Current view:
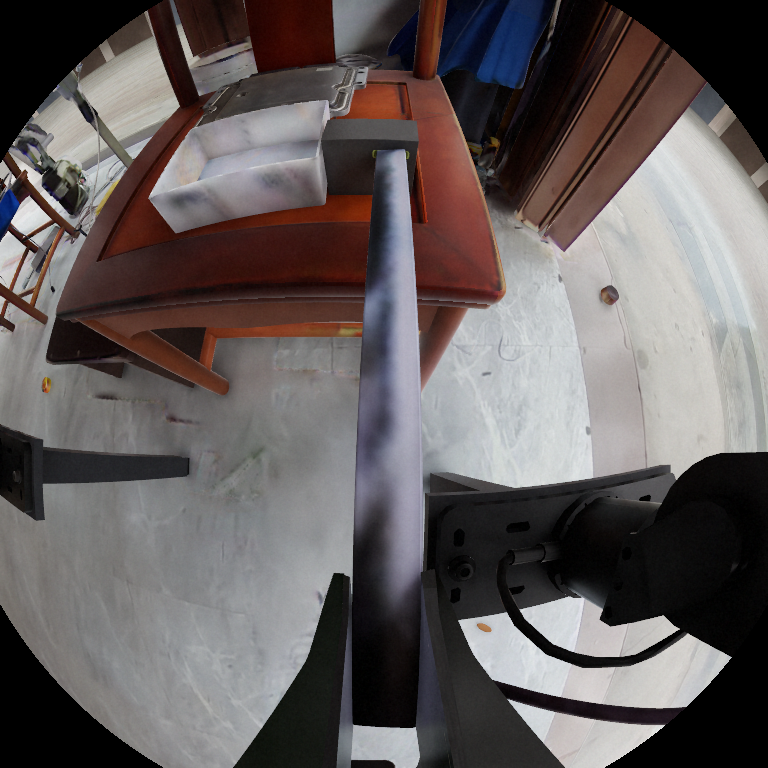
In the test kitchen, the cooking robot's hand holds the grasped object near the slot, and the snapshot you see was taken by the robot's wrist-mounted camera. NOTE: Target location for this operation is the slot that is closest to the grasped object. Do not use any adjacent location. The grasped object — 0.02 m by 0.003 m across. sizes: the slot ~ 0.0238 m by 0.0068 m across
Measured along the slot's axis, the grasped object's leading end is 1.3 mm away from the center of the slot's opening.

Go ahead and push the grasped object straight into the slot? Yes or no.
No. Swing the grasped object's rear end 11 deg away from the camera, pivoting on its leading end. Roll it 6 deg clockwise, as seen from its rear end. Shift the grasped object 3.6 mm away from the camera. Then push it straight in.

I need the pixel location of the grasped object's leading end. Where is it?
[390, 151]

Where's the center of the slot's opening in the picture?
[390, 154]

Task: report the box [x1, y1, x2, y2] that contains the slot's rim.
[374, 150, 408, 158]

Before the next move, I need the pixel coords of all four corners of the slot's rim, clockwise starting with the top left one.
[374, 150], [408, 151], [407, 158], [374, 157]

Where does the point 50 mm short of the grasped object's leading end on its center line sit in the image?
[390, 182]

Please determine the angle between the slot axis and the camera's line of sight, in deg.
35 deg

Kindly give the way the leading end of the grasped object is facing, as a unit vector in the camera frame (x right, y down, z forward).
[0.02, -0.92, 0.40]

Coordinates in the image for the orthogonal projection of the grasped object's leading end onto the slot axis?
[390, 155]

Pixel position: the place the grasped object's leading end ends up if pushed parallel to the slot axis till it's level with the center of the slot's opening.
[390, 150]
